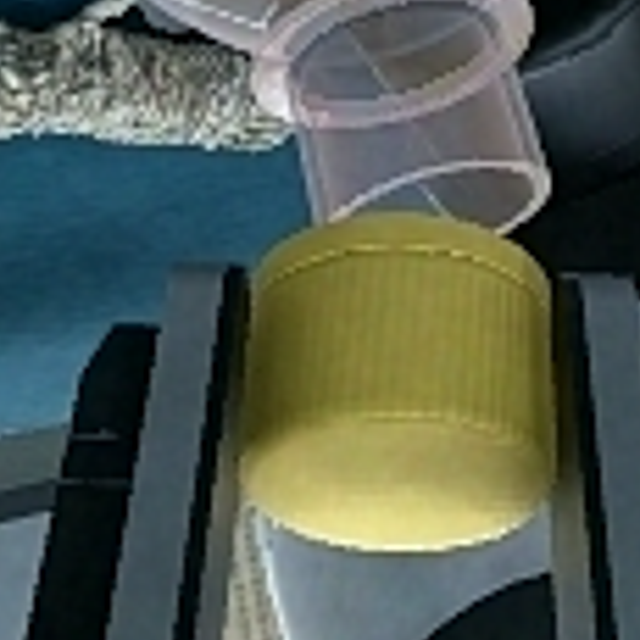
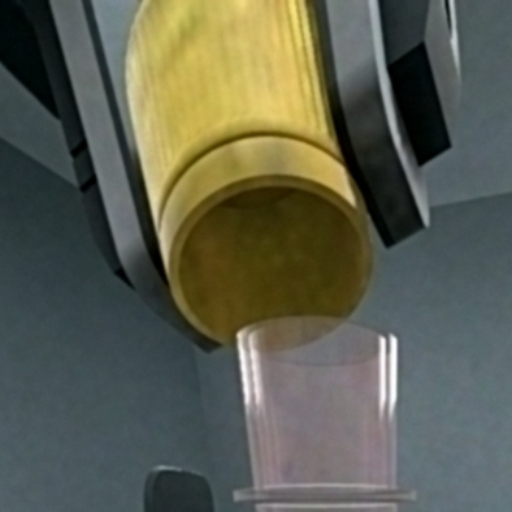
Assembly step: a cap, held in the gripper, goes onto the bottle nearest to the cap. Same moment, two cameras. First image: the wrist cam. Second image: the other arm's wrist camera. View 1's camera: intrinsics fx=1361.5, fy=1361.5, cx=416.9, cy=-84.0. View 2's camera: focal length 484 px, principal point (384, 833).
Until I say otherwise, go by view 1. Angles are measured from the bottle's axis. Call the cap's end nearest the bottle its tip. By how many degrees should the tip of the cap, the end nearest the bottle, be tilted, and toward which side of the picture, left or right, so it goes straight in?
14° to the left
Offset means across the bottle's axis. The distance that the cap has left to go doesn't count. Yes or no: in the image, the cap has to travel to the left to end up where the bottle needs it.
No
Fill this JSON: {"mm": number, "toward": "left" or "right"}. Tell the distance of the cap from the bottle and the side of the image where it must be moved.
{"mm": 5.8, "toward": "right"}
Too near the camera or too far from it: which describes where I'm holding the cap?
Too far from it.
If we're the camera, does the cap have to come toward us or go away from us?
toward us
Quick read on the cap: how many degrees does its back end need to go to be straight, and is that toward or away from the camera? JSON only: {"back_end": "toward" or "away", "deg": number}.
{"back_end": "away", "deg": 14}
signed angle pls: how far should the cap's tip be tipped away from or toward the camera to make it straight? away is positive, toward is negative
-14°
